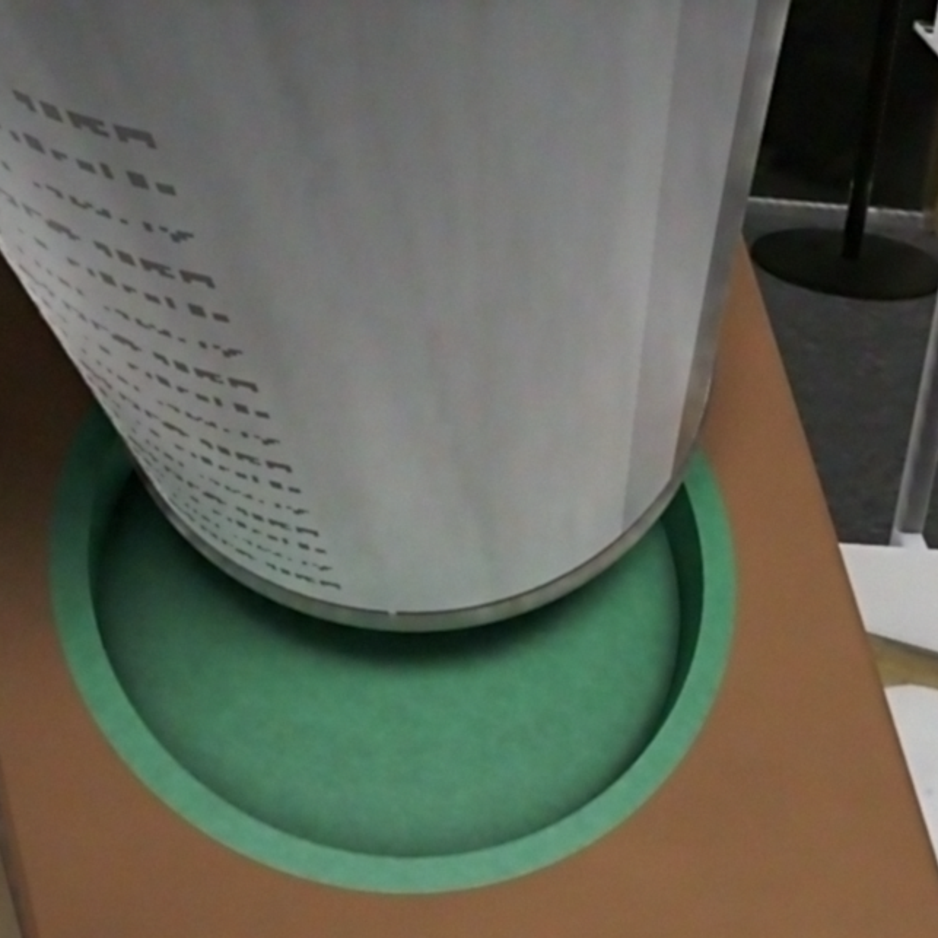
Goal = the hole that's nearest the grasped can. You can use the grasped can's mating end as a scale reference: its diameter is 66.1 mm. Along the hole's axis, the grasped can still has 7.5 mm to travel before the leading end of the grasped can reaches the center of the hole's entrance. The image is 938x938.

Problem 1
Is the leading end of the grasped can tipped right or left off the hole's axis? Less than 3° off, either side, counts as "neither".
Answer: Right
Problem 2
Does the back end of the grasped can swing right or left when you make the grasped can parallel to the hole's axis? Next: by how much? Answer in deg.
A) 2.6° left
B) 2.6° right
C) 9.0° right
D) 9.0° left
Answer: C
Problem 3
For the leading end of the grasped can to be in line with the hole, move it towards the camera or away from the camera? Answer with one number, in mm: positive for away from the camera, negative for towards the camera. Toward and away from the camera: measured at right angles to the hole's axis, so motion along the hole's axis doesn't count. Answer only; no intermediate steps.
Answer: -22.2
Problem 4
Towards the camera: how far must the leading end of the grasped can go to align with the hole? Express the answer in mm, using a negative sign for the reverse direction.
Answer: 22.2
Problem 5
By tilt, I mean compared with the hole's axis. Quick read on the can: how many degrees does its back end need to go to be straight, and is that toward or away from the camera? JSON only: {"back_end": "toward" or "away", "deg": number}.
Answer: {"back_end": "away", "deg": 3.1}
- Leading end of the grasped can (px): [417, 343]
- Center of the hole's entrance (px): [411, 559]
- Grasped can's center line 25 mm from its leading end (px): [395, 225]
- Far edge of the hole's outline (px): [463, 294]
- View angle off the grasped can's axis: 26.3°
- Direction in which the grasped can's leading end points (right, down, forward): [-0.10, 0.21, 0.97]
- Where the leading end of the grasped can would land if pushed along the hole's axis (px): [411, 374]
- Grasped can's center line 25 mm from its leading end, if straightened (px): [438, 222]
